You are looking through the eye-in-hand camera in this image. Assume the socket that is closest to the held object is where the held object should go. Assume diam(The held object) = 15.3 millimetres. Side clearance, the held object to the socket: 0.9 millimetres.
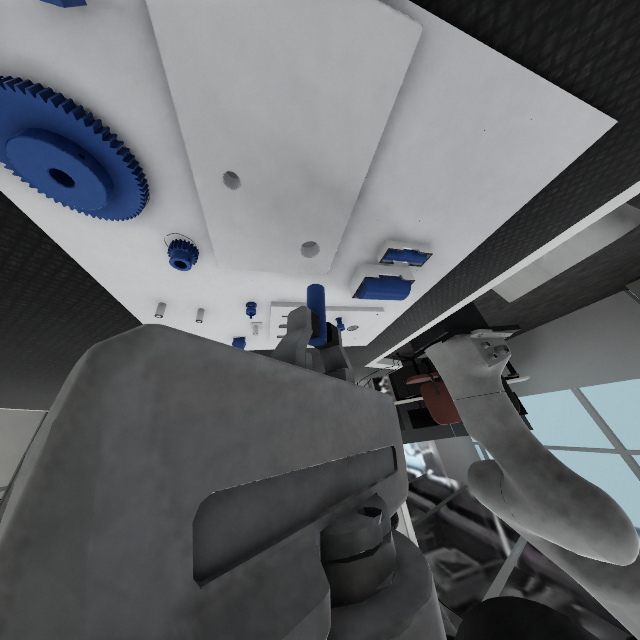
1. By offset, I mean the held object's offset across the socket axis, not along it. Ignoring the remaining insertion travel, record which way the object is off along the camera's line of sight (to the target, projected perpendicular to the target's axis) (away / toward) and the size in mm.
Away, 12 mm
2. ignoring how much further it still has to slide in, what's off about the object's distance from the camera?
it's too far
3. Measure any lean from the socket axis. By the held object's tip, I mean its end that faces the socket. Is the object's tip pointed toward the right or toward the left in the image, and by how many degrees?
Toward the right, 7°
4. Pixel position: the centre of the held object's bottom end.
(315, 289)
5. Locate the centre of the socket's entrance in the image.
(310, 250)
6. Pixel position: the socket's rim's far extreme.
(311, 257)
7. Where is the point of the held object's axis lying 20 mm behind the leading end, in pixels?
(315, 308)
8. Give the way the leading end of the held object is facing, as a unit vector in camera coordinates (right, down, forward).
[-0.02, -0.87, 0.50]
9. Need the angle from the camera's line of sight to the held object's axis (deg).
51
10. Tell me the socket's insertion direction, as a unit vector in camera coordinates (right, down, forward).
[-0.14, -0.86, 0.49]
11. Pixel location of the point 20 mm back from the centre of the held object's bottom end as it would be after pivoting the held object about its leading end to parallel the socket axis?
(318, 308)
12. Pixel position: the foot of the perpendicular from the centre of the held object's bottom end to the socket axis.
(315, 279)
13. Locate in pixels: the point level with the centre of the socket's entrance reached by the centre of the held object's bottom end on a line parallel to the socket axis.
(310, 260)
